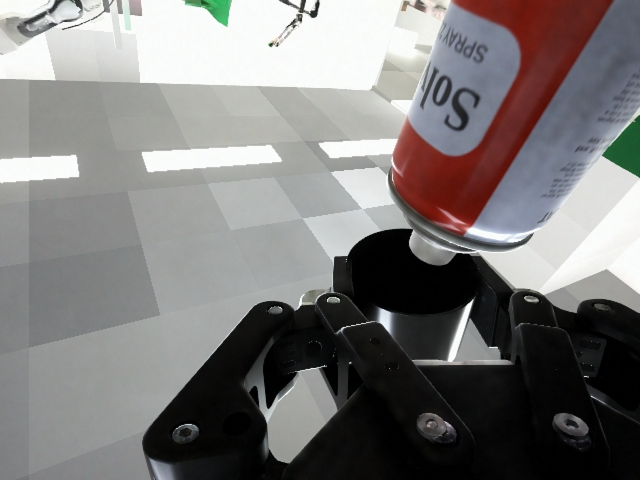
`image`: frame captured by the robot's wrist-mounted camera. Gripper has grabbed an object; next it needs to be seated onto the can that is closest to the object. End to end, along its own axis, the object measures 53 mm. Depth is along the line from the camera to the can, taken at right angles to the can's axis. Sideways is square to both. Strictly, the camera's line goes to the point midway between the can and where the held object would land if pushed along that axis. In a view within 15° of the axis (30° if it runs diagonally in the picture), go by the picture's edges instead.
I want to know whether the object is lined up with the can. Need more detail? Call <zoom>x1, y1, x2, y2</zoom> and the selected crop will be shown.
<zoom>310, 190, 500, 380</zoom>
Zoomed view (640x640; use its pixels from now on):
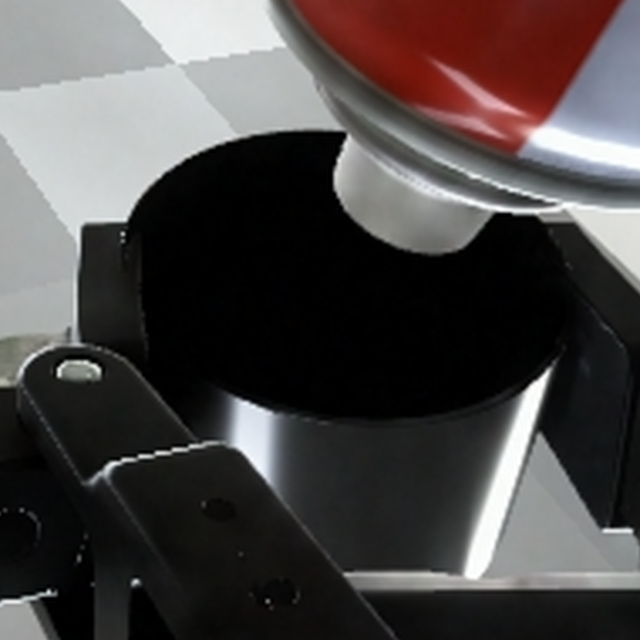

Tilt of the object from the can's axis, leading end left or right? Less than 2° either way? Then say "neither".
Left

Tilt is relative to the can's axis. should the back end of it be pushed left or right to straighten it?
left

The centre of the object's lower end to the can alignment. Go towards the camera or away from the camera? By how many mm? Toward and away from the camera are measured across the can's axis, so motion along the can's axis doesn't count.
0.9 mm towards
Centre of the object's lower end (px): [341, 256]
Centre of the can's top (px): [402, 204]
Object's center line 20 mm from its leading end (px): [323, 373]
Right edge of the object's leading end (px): [571, 328]
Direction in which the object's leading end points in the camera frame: [-0.03, -0.80, -0.60]
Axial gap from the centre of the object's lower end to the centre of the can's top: 11.4 mm
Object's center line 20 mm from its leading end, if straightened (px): [284, 363]
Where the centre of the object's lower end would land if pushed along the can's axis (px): [378, 186]
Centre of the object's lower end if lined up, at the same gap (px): [363, 274]
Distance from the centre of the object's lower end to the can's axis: 3.4 mm
